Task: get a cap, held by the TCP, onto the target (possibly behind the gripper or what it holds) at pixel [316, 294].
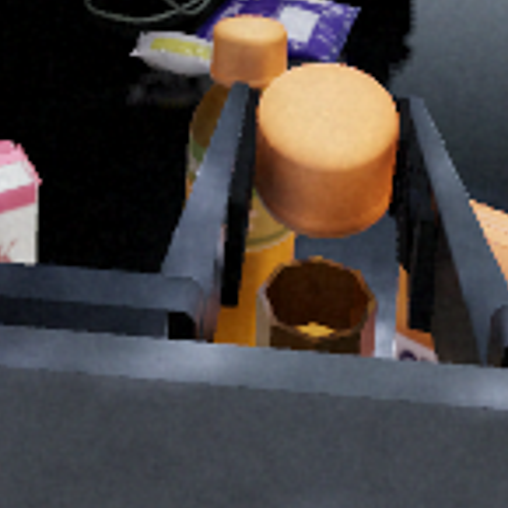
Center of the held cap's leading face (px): (323, 175)
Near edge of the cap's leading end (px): (319, 238)
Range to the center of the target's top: 19.5 cm
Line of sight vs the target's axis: 53.1 deg
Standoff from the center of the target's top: 23 mm
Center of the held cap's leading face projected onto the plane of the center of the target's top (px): (317, 273)

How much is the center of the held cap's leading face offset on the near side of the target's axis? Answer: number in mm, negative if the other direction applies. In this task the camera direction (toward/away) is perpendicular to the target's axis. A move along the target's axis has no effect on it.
-7

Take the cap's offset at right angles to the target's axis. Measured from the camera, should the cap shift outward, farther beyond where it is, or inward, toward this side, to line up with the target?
Inward

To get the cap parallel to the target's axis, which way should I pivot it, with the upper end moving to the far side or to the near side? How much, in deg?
18.7 deg to the far side
